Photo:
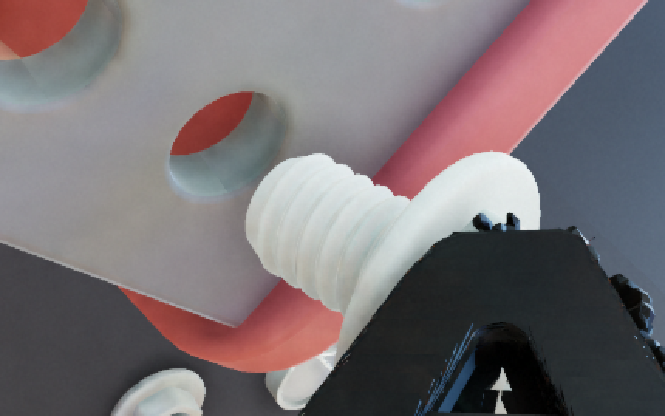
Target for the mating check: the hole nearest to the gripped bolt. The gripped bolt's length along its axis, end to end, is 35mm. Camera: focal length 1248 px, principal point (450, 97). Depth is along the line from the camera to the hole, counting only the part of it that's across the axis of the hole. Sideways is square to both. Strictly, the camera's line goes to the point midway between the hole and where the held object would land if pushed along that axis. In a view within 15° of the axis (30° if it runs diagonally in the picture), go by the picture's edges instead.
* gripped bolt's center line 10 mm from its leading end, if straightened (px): (326, 256)

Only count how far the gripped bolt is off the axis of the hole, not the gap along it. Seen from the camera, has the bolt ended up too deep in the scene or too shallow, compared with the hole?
Too deep

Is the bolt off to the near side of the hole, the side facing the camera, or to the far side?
far
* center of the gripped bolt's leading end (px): (283, 203)
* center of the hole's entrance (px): (230, 146)
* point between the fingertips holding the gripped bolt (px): (516, 305)
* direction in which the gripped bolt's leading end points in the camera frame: [-0.79, -0.38, 0.48]
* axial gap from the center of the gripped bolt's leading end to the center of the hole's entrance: 9 mm
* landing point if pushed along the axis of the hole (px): (246, 158)

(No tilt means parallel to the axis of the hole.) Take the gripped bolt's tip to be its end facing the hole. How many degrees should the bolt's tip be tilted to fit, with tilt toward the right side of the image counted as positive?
17°

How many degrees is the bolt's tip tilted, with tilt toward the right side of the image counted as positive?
-17°
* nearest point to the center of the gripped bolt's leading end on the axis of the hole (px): (267, 192)
